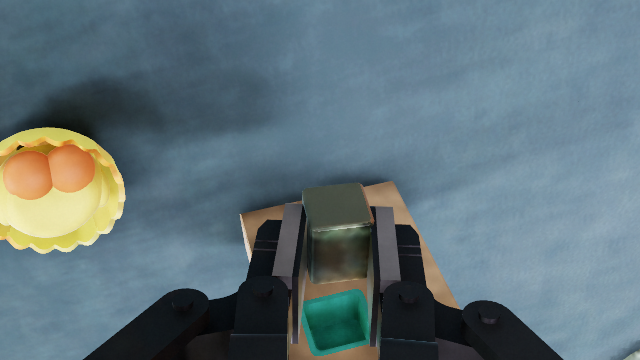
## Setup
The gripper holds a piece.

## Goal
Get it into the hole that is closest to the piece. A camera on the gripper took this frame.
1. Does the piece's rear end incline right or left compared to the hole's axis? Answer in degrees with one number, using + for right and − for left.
3
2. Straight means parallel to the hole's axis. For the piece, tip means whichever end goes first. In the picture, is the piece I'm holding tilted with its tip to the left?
Yes
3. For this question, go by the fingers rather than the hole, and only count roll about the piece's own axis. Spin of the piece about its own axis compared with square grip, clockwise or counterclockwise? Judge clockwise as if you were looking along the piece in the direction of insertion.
Counterclockwise
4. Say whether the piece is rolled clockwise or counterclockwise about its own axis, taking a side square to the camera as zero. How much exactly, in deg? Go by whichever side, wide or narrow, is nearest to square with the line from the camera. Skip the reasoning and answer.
12° counterclockwise
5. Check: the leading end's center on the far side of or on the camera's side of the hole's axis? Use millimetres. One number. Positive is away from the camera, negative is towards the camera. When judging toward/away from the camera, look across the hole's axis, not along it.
0.4
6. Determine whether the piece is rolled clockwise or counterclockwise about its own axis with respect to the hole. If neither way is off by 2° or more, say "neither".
Clockwise
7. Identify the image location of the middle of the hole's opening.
(337, 321)
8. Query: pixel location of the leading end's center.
(335, 260)
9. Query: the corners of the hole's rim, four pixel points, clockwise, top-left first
(302, 306), (357, 292), (375, 337), (317, 352)
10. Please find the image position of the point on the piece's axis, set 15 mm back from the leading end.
(336, 224)
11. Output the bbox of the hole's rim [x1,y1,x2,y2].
[302, 292, 375, 352]
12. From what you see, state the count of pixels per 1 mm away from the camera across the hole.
2.5
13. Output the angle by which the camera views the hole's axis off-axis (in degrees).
38
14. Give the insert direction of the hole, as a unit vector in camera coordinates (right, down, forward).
[0.05, 0.75, 0.66]
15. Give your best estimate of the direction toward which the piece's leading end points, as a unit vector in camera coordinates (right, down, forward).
[-0.01, 0.76, 0.65]
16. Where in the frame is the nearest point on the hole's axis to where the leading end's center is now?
(334, 261)
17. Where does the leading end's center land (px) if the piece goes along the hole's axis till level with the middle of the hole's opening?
(338, 320)
